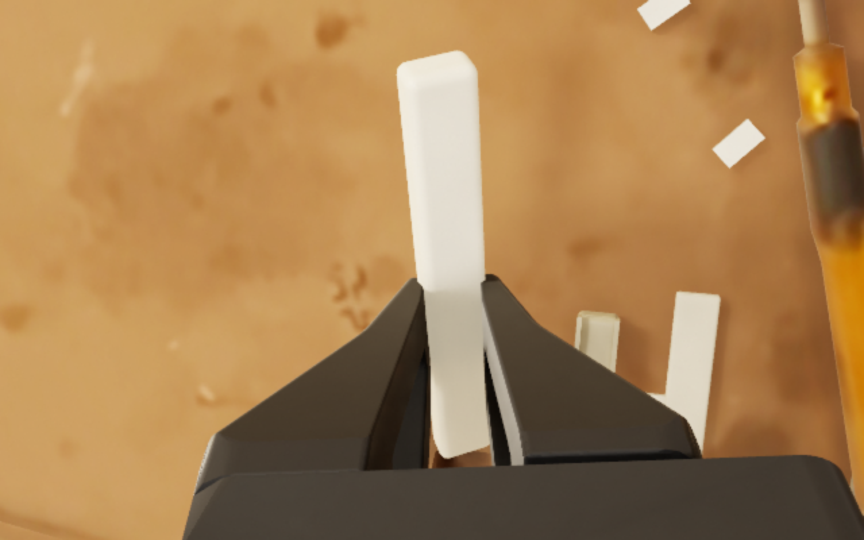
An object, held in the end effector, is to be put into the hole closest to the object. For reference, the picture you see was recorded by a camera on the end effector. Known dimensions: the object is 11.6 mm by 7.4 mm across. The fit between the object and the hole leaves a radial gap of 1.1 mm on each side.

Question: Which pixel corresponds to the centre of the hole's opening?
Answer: [462, 466]

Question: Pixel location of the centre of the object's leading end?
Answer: [462, 442]

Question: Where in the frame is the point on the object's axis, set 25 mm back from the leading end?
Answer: [457, 364]

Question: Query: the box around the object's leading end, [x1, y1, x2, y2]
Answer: [434, 425, 491, 461]

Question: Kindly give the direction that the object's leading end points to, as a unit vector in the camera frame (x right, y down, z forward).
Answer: [0.07, 0.75, 0.66]

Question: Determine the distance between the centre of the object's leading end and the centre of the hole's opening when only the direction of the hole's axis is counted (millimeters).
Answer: 13.2 mm

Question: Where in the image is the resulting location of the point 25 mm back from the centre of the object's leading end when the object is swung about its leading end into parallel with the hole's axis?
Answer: [460, 365]

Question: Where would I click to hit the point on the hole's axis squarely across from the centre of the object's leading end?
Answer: [461, 430]

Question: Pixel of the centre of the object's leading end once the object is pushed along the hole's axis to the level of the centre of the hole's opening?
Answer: [463, 479]

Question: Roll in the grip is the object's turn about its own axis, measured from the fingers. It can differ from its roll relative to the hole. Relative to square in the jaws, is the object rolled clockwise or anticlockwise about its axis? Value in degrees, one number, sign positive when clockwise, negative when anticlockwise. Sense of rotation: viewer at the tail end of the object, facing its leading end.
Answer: -18.4

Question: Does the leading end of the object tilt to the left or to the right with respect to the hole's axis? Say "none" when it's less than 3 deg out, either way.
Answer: none

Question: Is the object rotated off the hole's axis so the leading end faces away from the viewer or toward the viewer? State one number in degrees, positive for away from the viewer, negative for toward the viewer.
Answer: -0.7

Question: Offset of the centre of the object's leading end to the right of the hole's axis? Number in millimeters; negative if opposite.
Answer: +0.2

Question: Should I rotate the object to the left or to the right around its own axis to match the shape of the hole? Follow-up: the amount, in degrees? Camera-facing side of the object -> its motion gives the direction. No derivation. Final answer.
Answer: Left, 29.2 deg

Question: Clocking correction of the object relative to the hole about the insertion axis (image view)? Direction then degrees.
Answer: CW 29.2 deg

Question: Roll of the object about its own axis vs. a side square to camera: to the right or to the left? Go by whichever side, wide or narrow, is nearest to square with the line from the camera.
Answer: Right

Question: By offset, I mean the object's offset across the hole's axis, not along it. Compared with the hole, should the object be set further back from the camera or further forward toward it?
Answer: Further back

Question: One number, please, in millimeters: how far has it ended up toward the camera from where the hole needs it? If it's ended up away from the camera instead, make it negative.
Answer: +3.4 mm
